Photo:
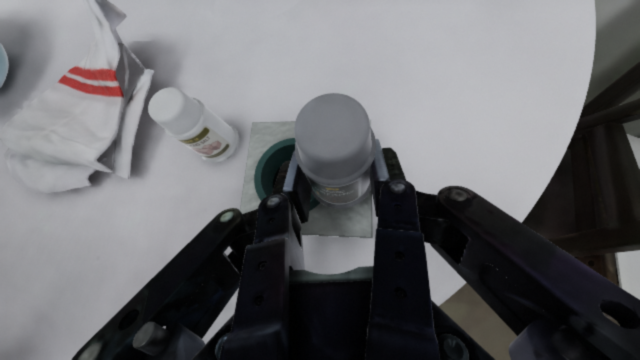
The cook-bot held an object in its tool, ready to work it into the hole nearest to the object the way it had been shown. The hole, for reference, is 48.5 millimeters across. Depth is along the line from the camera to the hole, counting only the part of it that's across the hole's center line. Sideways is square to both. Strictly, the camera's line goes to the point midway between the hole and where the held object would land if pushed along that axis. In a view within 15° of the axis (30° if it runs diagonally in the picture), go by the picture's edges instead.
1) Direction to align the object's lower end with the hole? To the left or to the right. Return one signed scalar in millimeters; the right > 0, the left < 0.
-29.0

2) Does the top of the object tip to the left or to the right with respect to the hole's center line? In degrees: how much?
0.0°

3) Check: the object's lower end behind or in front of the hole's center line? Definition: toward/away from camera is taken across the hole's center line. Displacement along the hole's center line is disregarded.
in front

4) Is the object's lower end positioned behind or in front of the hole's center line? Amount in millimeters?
19.6 mm in front

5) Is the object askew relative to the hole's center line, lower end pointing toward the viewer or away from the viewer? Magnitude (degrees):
1.2° toward
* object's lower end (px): (340, 176)
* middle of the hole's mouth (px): (292, 174)
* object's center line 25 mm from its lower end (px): (337, 163)
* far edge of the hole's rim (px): (279, 148)
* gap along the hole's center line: 5.8 mm
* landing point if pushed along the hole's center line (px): (340, 178)
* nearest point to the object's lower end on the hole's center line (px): (290, 172)
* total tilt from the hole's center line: 1.2°
